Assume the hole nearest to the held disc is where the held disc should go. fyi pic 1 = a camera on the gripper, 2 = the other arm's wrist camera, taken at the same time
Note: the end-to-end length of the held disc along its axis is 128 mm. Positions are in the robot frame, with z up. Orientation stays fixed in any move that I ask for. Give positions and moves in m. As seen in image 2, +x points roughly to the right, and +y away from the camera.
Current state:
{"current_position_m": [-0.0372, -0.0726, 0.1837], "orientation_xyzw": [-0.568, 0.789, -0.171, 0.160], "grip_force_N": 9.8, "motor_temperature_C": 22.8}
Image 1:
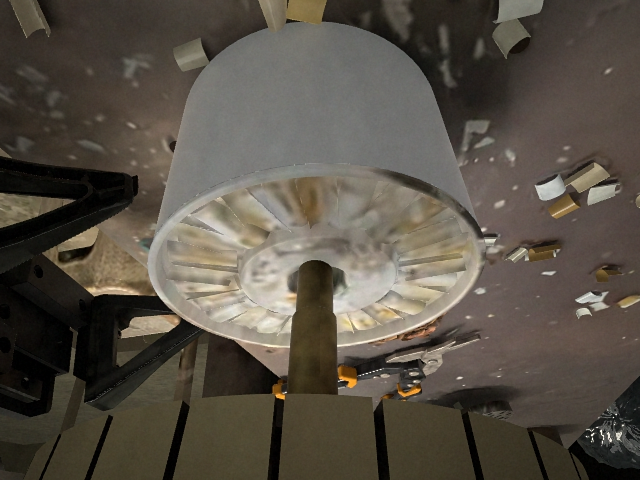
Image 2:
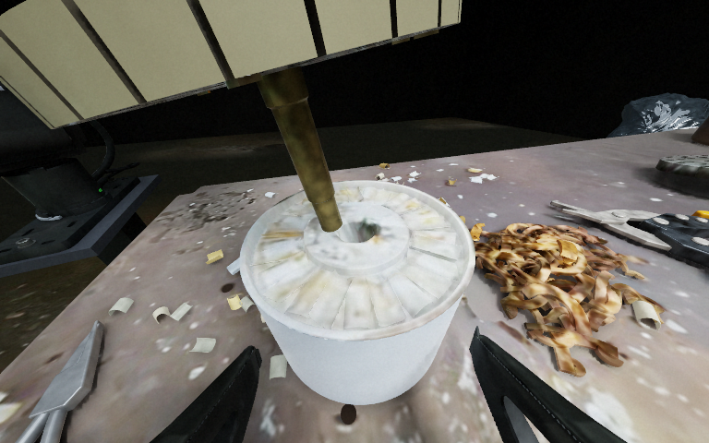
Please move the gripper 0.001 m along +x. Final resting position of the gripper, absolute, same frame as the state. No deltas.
[-0.0362, -0.0726, 0.1837]
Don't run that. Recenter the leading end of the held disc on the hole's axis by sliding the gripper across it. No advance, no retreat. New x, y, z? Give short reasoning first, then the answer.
Now at [-0.0372, -0.0726, 0.1837]
Move by [0.0143, 0.0005, 0.0000]
x: -0.0372 + 0.0143 = -0.0229
y: -0.0726 + 0.0005 = -0.0721
z: 0.1837 + 0.0000 = 0.1837
Final answer: [-0.0229, -0.0721, 0.1837]
